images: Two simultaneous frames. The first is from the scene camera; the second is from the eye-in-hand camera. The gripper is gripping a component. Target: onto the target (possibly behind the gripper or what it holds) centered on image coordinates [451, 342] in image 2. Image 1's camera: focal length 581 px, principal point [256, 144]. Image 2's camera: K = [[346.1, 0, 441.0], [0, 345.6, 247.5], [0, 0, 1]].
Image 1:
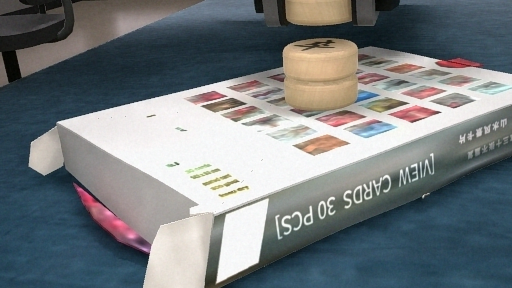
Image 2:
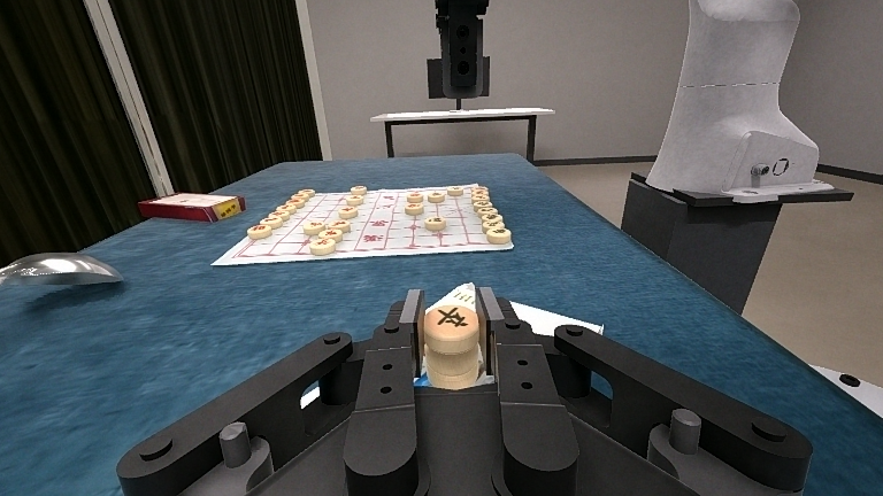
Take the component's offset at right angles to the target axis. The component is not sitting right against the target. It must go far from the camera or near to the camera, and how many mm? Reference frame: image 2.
Far from the camera, by 6.0 mm.
